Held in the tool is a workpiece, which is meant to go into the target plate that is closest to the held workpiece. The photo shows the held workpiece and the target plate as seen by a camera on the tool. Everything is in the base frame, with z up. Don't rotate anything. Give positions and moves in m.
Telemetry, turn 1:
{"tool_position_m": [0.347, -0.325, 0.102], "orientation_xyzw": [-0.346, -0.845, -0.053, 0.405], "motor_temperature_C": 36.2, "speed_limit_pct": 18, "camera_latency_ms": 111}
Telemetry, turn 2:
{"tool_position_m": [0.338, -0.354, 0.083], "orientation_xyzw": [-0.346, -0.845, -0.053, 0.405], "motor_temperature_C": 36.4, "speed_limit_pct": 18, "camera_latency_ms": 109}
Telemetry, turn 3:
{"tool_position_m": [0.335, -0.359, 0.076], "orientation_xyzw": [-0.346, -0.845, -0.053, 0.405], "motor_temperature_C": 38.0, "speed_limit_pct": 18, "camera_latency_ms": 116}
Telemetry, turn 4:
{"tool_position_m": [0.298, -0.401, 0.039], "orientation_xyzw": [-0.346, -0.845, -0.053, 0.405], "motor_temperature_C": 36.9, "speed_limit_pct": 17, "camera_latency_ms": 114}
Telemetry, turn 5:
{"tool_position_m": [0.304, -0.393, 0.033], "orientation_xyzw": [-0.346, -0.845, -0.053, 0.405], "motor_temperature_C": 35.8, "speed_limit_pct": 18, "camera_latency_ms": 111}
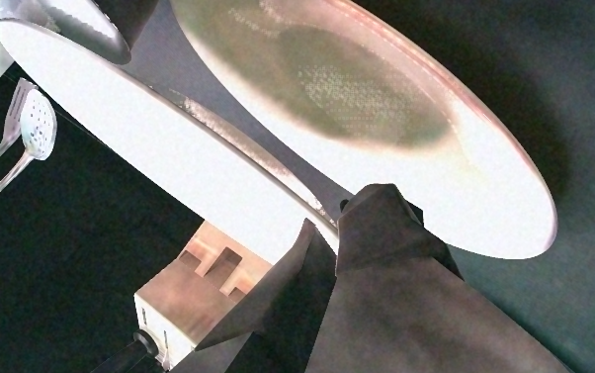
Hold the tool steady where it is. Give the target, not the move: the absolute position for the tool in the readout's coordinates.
[0.304, -0.393, 0.033]

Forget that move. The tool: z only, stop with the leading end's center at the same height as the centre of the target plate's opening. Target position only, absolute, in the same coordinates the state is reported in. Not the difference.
[0.304, -0.393, 0.012]

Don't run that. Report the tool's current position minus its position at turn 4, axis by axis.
[0.006, 0.008, -0.006]

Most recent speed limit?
18%
